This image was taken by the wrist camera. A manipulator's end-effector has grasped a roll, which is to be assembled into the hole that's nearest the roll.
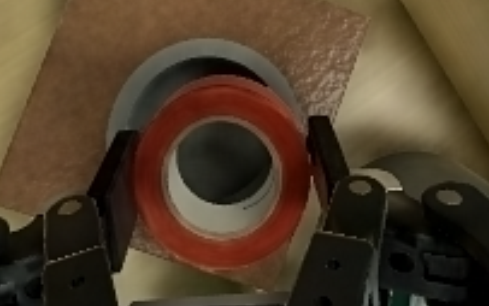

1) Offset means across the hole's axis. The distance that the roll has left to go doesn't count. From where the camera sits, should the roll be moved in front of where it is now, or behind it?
in front
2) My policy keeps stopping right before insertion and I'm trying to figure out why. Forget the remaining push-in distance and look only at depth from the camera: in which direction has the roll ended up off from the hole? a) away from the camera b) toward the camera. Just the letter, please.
a
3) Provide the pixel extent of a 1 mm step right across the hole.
2.9
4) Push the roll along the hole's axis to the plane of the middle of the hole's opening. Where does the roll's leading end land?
[223, 150]
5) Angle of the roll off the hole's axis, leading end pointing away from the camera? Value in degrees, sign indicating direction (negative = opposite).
3.3
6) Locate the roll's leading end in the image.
[224, 155]
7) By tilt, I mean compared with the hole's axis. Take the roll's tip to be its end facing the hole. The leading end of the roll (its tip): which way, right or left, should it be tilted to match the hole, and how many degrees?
Left, 6.9°
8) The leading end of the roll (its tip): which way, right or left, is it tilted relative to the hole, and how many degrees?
Right, 6.9°
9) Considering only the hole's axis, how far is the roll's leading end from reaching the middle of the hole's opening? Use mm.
Unclear from this far: probably 0 to 16 mm. A closer look would settle it.
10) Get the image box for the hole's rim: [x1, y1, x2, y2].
[125, 56, 283, 217]
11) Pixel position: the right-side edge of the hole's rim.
[282, 117]
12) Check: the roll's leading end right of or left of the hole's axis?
Right
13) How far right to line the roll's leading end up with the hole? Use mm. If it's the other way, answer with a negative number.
-5
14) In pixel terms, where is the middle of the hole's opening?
[205, 136]
